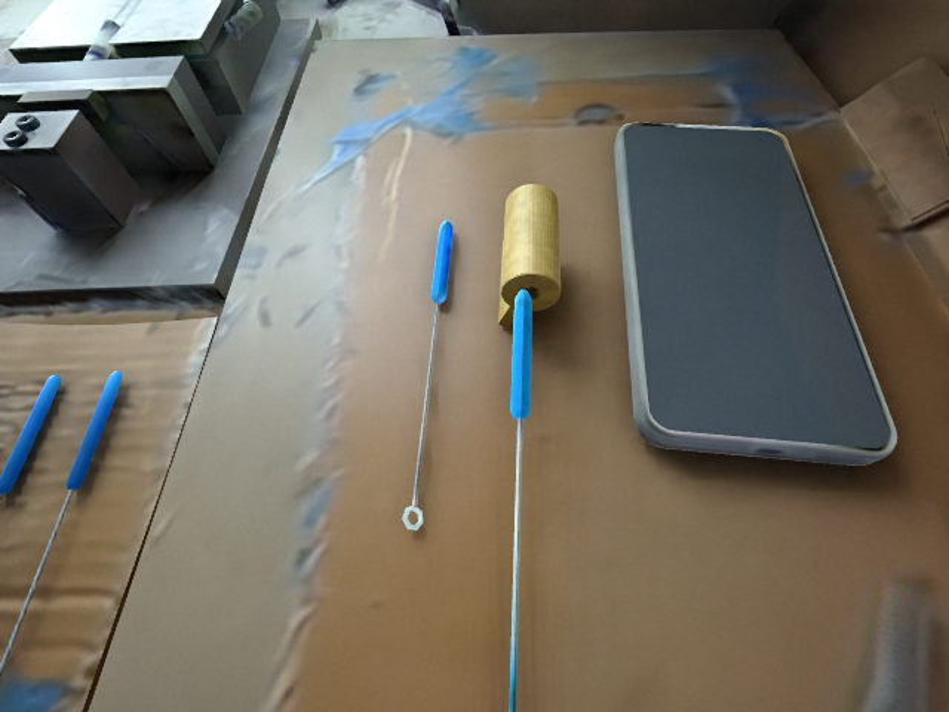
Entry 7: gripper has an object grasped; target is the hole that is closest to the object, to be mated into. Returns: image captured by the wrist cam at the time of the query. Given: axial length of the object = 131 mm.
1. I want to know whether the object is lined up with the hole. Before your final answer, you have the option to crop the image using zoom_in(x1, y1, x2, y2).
zoom_in(450, 220, 600, 370)
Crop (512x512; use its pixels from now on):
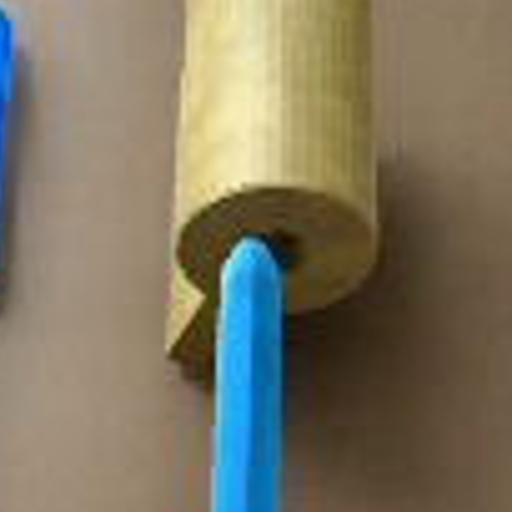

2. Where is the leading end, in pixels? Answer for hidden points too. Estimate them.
[251, 248]

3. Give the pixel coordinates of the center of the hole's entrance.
[275, 253]

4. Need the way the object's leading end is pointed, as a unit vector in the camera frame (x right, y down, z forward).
[0.07, -0.88, 0.47]

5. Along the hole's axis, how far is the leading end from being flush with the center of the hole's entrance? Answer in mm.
4 mm

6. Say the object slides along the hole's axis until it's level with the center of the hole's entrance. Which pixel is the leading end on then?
[252, 213]

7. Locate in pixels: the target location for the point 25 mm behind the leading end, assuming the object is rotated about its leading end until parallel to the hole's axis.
[247, 465]

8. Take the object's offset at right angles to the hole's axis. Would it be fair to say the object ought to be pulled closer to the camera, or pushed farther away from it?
pushed

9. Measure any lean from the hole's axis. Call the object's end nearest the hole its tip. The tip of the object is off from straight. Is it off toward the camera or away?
toward

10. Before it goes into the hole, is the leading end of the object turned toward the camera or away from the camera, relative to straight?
toward

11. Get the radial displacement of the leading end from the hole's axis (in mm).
7 mm
